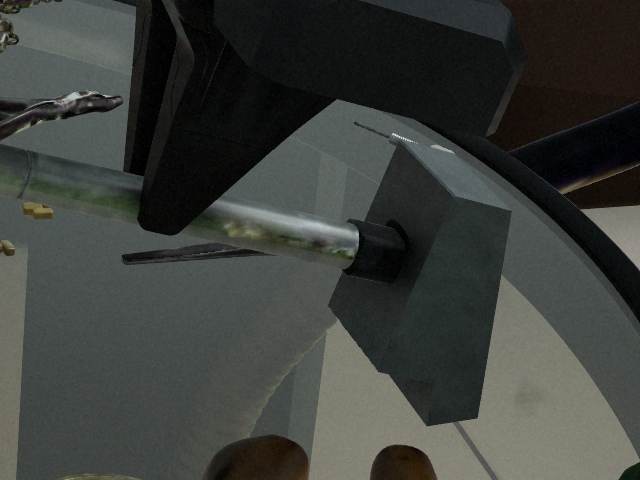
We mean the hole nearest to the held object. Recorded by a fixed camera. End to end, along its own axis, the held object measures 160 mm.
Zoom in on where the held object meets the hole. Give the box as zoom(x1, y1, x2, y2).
zoom(230, 130, 530, 430)
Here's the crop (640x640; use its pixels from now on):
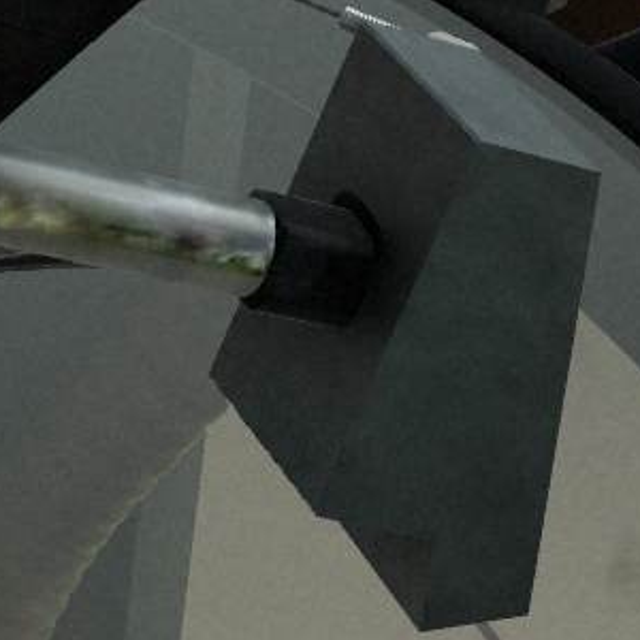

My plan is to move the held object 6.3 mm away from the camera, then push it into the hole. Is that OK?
Yes. It's already straight, so go ahead.
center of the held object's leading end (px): [347, 270]
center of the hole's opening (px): [340, 262]
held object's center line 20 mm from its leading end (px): [213, 240]
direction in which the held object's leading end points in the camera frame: [0.87, 0.19, 0.46]
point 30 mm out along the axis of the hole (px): [141, 214]
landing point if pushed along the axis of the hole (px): [363, 273]
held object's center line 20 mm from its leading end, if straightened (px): [214, 237]
